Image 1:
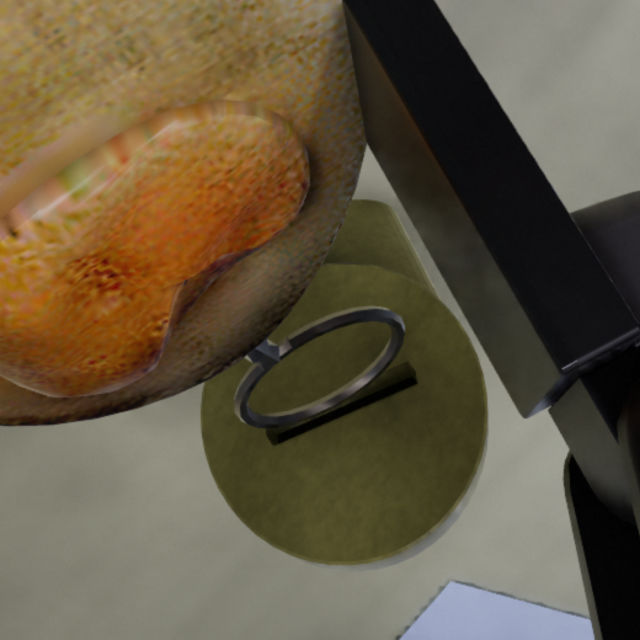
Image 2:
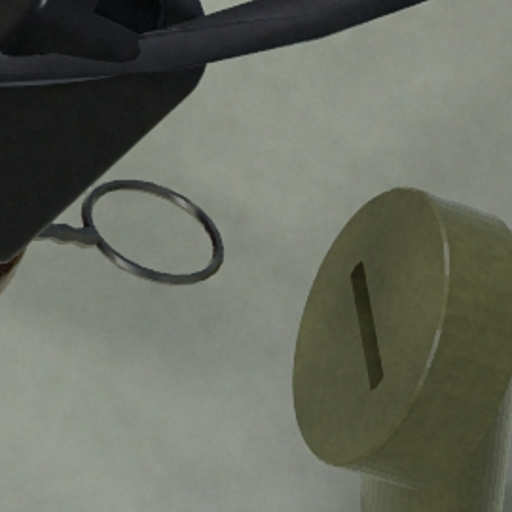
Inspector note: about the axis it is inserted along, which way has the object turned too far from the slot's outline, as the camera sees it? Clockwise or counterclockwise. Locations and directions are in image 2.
counterclockwise
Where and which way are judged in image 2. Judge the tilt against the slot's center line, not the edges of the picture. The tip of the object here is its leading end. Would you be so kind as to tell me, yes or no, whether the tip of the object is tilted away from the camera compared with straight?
No
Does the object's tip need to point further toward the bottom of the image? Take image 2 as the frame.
Yes
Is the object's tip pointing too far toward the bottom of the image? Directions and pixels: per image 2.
No
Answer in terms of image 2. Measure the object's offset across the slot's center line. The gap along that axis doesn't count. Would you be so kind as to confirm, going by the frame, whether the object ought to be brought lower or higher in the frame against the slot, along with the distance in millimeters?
Lower, 5.8 mm
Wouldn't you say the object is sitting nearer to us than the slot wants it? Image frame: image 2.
Yes
